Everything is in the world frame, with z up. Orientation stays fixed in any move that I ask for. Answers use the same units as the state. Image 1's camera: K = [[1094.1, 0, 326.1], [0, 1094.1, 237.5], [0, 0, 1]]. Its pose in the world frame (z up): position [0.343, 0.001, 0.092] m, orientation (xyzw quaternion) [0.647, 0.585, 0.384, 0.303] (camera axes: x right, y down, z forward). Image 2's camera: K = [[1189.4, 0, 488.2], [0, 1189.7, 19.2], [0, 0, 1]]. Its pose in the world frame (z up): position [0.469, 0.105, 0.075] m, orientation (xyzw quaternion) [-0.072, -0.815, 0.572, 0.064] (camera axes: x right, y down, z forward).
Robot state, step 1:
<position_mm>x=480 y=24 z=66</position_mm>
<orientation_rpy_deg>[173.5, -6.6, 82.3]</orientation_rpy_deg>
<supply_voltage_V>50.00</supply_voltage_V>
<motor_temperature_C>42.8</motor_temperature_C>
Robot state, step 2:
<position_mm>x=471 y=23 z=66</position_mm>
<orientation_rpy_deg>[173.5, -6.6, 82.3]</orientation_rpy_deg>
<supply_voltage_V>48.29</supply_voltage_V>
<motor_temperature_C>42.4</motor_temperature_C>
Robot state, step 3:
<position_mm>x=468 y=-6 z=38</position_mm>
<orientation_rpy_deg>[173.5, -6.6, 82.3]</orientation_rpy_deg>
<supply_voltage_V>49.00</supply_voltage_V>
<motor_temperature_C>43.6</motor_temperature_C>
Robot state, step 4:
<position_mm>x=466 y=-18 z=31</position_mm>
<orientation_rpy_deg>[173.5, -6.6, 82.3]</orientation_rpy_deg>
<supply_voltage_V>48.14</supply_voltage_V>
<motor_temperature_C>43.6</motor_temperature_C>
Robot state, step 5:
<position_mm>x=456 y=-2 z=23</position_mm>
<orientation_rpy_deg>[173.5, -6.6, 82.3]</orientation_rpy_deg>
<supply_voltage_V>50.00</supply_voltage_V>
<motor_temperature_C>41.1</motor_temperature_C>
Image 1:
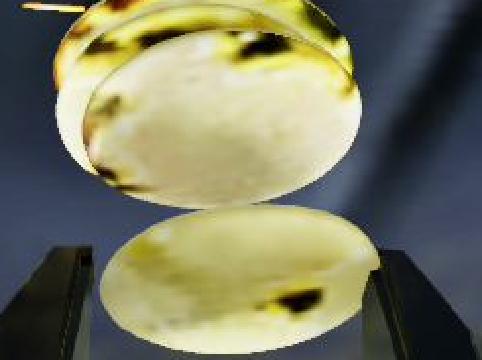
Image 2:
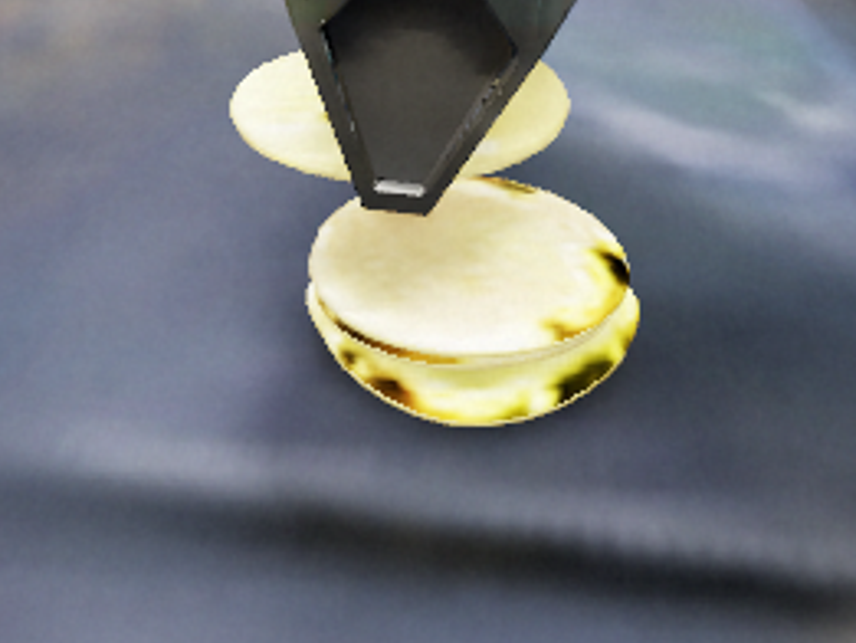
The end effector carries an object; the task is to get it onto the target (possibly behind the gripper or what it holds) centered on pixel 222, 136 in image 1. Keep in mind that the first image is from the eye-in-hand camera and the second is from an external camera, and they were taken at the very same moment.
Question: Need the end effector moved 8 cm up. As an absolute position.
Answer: x=456 y=-2 z=103

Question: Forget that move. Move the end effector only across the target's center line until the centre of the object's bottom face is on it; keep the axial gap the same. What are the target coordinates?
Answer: x=449 y=-2 z=23

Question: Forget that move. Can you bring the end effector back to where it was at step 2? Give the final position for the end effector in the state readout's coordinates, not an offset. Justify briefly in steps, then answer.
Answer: Now at x=456 y=-2 z=23
Move by x=15 y=25 z=43
x: 456 + 15 = 471
y: -2 + 25 = 23
z: 23 + 43 = 66
Final answer: x=471 y=23 z=66
